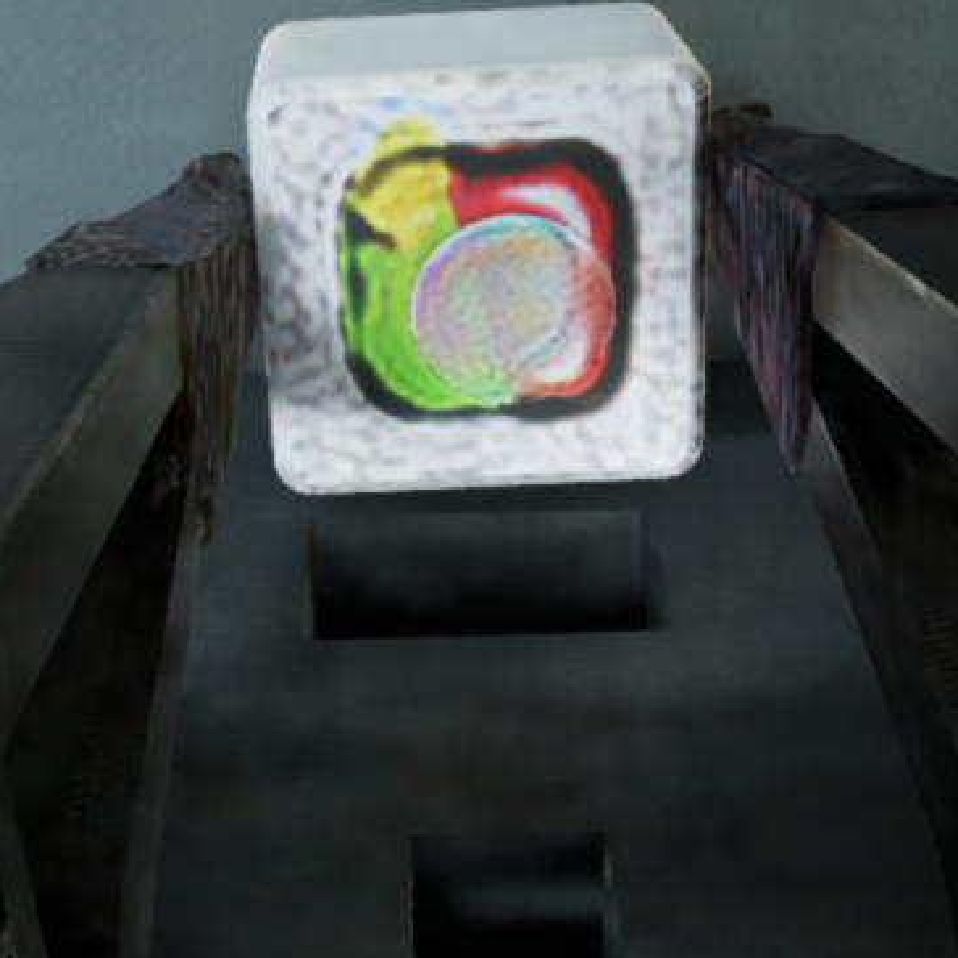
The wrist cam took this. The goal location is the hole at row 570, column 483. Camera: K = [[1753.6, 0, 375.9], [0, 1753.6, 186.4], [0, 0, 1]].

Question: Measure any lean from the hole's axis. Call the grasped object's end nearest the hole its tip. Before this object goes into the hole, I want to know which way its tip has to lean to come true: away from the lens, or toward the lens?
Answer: Away from the lens

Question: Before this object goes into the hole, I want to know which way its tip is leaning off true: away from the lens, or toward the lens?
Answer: Toward the lens

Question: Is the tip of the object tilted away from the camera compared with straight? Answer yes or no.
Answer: no

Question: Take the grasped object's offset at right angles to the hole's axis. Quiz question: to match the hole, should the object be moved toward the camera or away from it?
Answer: Away from it
